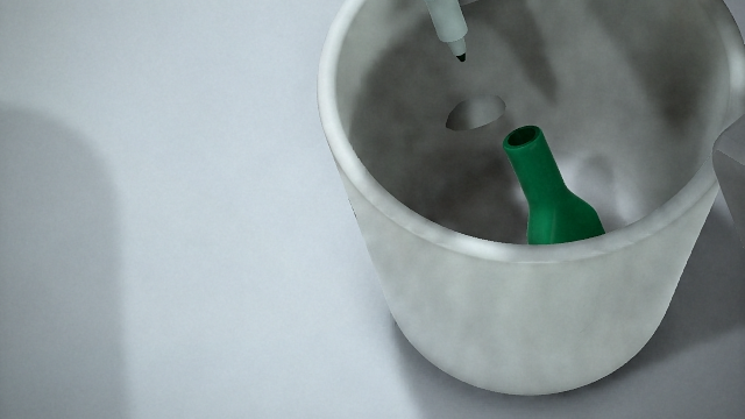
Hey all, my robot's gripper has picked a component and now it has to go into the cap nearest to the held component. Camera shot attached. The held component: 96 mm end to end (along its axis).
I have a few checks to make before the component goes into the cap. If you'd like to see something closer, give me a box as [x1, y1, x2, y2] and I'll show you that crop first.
[330, 0, 640, 310]
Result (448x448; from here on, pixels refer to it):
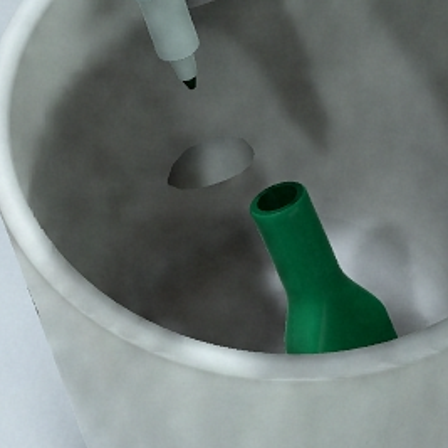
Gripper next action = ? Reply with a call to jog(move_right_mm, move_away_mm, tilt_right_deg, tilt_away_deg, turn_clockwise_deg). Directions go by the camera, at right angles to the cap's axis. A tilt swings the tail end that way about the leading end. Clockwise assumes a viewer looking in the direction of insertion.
jog(5.4, 4.1, -4, 8, 0)
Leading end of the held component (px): (192, 89)
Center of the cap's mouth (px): (277, 198)
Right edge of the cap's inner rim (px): (296, 189)
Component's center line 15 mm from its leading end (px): (166, 15)
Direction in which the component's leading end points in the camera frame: [0.31, 0.73, 0.61]
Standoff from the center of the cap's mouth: 27.0 mm
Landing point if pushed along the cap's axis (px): (252, 222)
